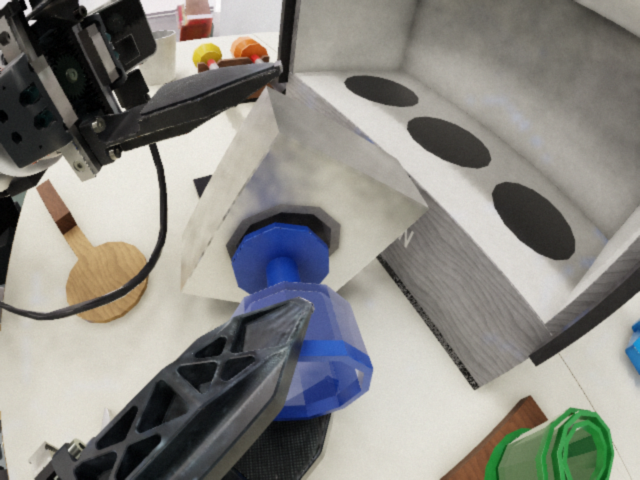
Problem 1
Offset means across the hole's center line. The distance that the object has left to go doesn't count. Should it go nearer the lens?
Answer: Yes
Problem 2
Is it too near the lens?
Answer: No
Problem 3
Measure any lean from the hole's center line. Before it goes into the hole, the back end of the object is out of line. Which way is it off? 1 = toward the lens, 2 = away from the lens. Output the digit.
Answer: 1
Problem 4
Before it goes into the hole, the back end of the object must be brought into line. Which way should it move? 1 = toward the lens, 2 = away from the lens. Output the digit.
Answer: 2
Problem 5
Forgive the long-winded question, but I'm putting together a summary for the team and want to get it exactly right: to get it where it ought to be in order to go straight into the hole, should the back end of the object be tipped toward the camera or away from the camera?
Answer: Away
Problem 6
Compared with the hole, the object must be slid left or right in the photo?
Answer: Right
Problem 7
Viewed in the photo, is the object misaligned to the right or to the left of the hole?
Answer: Left
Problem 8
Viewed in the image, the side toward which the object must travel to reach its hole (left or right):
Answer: Right
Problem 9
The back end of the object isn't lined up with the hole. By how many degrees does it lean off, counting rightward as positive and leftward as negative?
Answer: -2°
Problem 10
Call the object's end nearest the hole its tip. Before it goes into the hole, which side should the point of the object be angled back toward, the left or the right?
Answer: It should be angled back toward the left.
